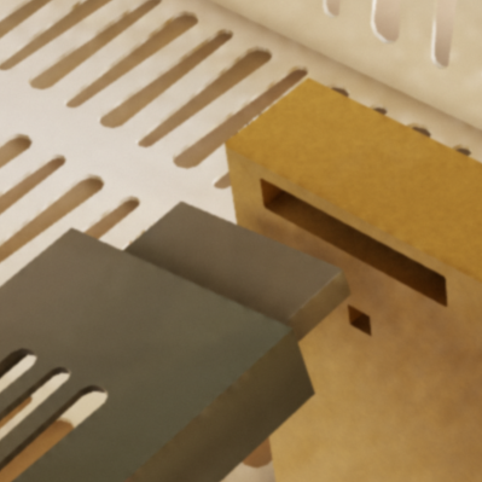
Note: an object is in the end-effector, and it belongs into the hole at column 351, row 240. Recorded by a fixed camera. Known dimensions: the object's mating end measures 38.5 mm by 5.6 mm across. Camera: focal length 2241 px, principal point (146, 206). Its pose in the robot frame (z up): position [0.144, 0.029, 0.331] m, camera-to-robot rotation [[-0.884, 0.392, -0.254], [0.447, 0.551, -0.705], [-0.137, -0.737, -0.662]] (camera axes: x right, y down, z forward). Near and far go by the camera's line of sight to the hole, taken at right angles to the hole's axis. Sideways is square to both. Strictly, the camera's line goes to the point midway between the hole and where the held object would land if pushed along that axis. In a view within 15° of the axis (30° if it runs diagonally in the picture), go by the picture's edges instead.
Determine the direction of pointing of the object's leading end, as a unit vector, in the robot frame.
[-0.95, -0.31, 0.06]
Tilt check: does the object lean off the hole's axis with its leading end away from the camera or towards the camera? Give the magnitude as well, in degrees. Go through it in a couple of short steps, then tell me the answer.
If it were straight, the object would be seen about 61° from end-on
It's seen about 64° from end-on
Its rear end leans 64 - 61 = 3° away from the camera, so its leading end points towards the camera
Final answer: 3° towards
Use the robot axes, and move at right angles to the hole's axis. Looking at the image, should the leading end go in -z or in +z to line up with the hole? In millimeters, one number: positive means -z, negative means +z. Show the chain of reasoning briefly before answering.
Move down in the image ≈ 8.5 mm, along [-0.25, 0.75, -0.61]
Move away from the camera ≈ -8.5 mm, along [0.19, -0.58, -0.79]
z: 8.5 × -0.61 + -8.5 × -0.79 = 1.5 mm
Final answer: -1.5
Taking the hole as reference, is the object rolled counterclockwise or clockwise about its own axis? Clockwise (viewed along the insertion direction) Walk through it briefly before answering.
Across its leading end, its midline runs from (258, 233) to (267, 259)
Matched to the hole, that would run from (260, 234) to (265, 258)
So it's rolled about 9° counterclockwise
Final answer: counterclockwise
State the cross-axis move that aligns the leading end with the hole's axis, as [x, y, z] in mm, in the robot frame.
[-3.7, 11.3, 1.5]
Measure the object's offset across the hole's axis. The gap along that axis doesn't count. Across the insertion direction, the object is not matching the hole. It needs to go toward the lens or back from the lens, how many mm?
Toward the lens, 8.5 mm.
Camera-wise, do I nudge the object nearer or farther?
nearer
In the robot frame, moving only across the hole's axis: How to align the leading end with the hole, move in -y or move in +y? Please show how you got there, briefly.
Move down in the image ≈ 8.5 mm, along [-0.25, 0.75, -0.61]
Move away from the camera ≈ -8.5 mm, along [0.19, -0.58, -0.79]
y: 8.5 × 0.75 + -8.5 × -0.58 = 11.3 mm
Final answer: +y
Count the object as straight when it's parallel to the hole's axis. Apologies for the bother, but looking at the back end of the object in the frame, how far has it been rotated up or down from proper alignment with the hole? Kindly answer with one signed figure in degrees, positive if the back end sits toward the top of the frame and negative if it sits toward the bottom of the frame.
-2°
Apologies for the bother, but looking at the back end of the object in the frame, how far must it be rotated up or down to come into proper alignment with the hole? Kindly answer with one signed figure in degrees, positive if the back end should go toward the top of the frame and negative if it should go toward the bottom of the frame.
+2°
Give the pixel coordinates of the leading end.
(262, 246)
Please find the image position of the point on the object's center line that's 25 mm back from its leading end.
(157, 339)
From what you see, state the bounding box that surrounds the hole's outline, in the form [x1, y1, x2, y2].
[259, 177, 447, 308]
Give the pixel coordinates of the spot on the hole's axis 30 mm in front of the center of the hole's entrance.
(224, 347)
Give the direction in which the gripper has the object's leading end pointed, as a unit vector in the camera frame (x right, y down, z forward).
[0.70, -0.58, 0.42]
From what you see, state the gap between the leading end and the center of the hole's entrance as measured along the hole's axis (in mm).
8.5
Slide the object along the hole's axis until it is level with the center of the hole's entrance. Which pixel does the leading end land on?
(297, 218)
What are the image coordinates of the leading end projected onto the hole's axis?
(316, 270)
